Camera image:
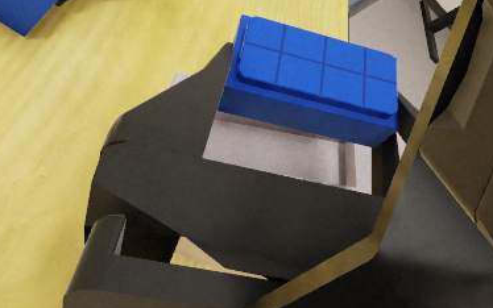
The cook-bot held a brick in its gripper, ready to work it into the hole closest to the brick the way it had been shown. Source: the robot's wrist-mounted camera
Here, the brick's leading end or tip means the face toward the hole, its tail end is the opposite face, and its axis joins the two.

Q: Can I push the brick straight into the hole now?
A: No. Tilt the brick's tail end 9° left and 15° farther from the camera, pivoting on its leading end. Move the brick 1.9 mm left and 6.3 mm farther from the camera. Then slide it straight in.
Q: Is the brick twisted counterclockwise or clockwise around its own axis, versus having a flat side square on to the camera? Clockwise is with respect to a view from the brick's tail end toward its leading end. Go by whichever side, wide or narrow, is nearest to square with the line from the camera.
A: counterclockwise
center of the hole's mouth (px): (283, 141)
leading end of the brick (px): (303, 94)
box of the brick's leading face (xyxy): [215, 41, 376, 148]
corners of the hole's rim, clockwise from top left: (217, 99), (353, 125), (356, 188), (199, 160)
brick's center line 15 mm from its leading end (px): (315, 76)
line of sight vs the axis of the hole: 41°
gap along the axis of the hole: 37.6 mm
